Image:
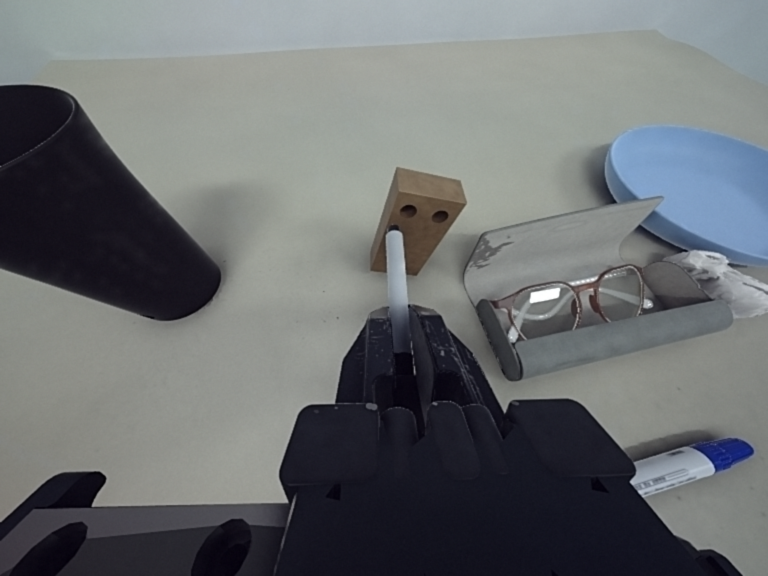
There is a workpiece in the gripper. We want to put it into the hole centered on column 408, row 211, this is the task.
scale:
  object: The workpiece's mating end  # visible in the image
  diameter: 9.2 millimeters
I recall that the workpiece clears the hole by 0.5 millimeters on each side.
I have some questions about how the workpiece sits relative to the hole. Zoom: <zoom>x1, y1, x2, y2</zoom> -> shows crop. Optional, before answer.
<zoom>340, 180, 450, 290</zoom>
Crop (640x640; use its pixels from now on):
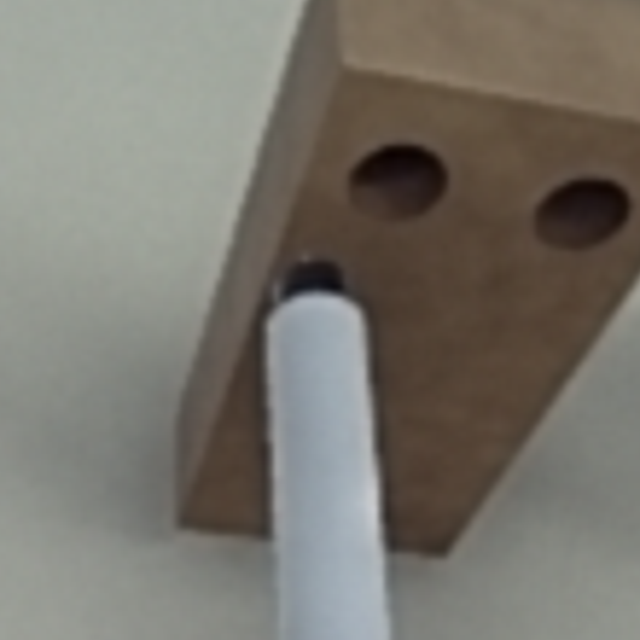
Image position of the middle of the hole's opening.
(397, 184)
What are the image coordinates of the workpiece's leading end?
(312, 281)
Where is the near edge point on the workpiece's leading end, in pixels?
(308, 255)
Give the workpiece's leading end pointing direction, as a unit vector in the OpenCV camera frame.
[-0.03, -0.88, 0.48]
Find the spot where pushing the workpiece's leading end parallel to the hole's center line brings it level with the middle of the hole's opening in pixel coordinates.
(307, 211)
